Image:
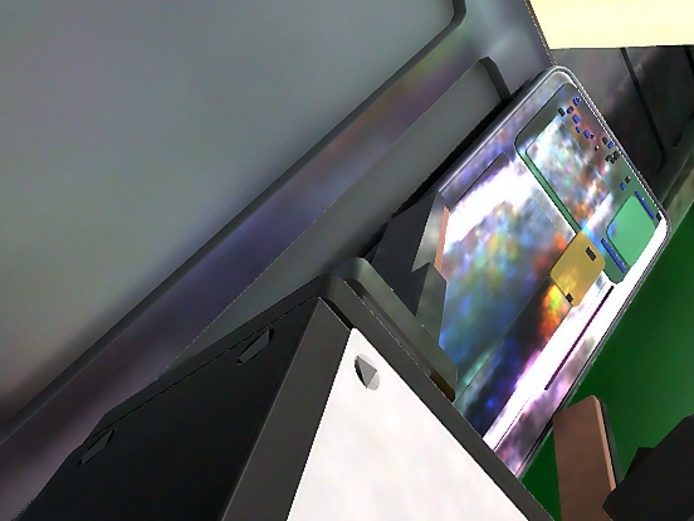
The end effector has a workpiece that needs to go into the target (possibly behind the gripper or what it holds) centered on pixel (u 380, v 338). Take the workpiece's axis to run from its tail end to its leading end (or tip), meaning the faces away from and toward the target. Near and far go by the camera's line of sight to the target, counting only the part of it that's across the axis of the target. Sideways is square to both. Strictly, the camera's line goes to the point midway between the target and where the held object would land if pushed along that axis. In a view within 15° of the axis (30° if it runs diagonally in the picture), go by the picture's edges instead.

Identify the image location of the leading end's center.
(475, 320)

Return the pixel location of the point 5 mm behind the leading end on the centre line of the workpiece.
(485, 320)

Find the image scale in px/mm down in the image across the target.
3.6

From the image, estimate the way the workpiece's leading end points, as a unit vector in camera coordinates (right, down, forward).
[-0.58, 0.14, 0.80]

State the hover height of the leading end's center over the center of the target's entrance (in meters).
0.013

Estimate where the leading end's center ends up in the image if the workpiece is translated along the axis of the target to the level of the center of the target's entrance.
(446, 312)

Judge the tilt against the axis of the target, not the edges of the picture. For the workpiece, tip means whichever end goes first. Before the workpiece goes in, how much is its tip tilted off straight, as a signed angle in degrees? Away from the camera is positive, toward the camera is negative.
+13°

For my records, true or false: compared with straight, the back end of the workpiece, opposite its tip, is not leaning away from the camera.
True

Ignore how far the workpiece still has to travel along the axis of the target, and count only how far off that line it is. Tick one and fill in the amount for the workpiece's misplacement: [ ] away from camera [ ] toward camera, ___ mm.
Away from camera, 23 mm

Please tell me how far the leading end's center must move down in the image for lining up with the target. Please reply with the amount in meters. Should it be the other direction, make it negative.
0.013

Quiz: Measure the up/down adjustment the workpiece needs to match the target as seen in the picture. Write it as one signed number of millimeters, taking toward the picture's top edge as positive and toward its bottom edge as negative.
-13 mm

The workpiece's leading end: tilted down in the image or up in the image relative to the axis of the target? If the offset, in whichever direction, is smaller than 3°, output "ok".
Down

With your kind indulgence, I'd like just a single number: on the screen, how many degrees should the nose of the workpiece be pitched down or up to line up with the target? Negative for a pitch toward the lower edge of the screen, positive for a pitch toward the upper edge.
+6°
